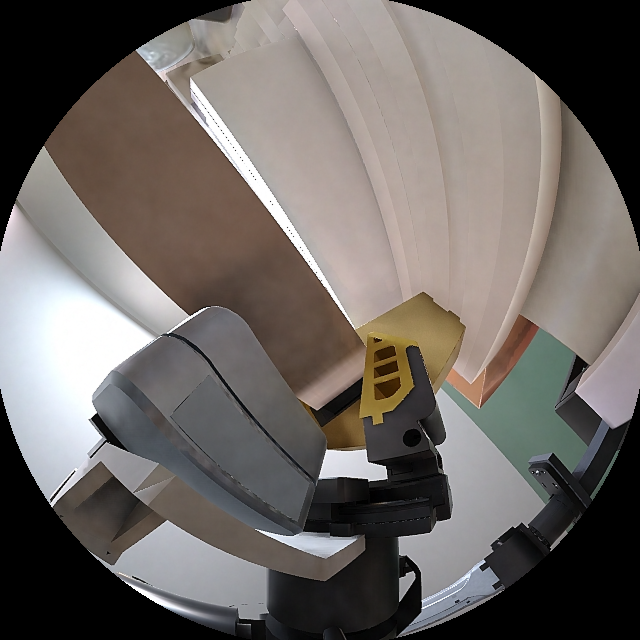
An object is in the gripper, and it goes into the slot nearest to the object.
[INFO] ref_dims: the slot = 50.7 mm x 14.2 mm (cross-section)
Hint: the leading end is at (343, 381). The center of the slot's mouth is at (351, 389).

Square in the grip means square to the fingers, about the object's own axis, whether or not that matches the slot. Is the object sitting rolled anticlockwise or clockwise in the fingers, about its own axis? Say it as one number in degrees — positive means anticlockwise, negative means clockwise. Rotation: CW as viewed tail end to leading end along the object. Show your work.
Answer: Across its leading end, its midline runs from (313, 403) to (373, 358)
Square in the fingers, that would run from (311, 390) to (379, 371)
So it's rolled about 26° anticlockwise
=> 26
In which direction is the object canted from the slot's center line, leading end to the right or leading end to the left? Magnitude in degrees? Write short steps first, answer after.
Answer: Leading end at (343, 381)
50 mm back along its center line: (300, 339)
If it were straight, that would be at (309, 349)
The difference has a component of 10.8 px to the left
At about 1.86 px/mm, that's 10.8 / 1.86 = 5.8 mm
Its tail end leans asin(5.8 / 50) = 7° that way, so its leading end points to the right
=> 7 degrees right
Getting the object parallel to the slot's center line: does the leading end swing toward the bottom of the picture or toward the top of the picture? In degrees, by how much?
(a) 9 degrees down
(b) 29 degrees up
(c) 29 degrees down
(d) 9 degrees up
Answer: d
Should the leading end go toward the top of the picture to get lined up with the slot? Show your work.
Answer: Leading end at (343, 381), slot at (351, 389)
Gap along the axis ≈ 3.9 mm
Pushed straight in, it lands at (345, 383)
Its miss has a component of 7.1 px toward the top of the picture
Scale that way ≈ 1.41 px/mm
Offset = 7.1 / 1.41 = 5.0 mm
=> No
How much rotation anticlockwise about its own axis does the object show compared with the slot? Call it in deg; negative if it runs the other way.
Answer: -2
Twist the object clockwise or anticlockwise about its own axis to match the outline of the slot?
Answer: Anticlockwise
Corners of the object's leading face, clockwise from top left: (310, 396), (368, 352), (378, 364), (317, 410)
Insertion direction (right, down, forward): [0.41, 0.53, 0.74]
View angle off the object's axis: 37 degrees
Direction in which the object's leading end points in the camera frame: [0.51, 0.61, 0.61]
